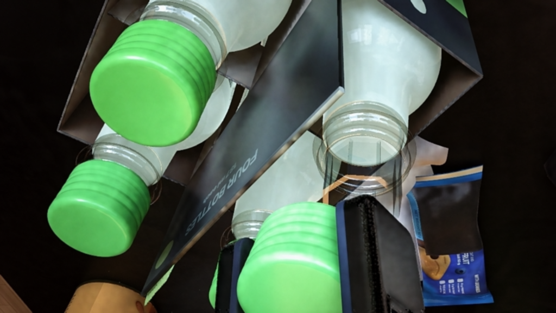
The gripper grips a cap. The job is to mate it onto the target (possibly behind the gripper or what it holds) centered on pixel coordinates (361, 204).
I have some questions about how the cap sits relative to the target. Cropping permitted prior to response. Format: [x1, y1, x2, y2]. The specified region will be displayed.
[170, 23, 460, 313]
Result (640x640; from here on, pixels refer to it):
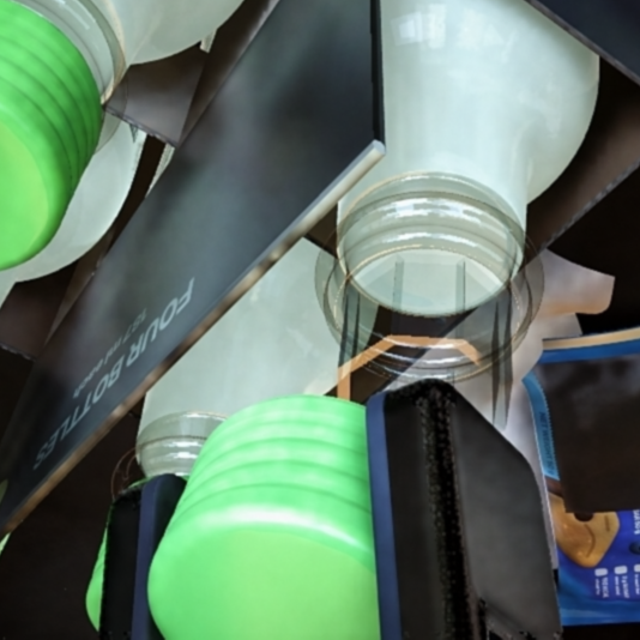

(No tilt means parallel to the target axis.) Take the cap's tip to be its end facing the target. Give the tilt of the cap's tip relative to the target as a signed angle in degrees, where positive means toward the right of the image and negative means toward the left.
+6°

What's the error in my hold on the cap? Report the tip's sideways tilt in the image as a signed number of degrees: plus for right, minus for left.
6°
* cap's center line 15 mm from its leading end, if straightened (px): (305, 629)

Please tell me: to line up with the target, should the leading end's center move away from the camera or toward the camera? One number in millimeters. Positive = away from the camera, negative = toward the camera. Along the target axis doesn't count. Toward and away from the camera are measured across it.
5

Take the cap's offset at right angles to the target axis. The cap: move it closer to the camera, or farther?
Farther
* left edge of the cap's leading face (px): (197, 474)
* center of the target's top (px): (422, 399)

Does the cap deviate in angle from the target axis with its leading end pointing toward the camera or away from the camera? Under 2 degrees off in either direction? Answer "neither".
away

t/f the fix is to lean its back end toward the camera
false
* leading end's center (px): (322, 496)
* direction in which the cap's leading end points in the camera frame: [0.25, -0.50, 0.83]
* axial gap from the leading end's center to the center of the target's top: 19 mm

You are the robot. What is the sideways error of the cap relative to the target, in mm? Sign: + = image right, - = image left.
-9 mm

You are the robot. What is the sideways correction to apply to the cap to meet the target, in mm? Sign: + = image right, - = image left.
+9 mm
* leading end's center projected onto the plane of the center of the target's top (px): (340, 361)
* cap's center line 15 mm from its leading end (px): (290, 607)
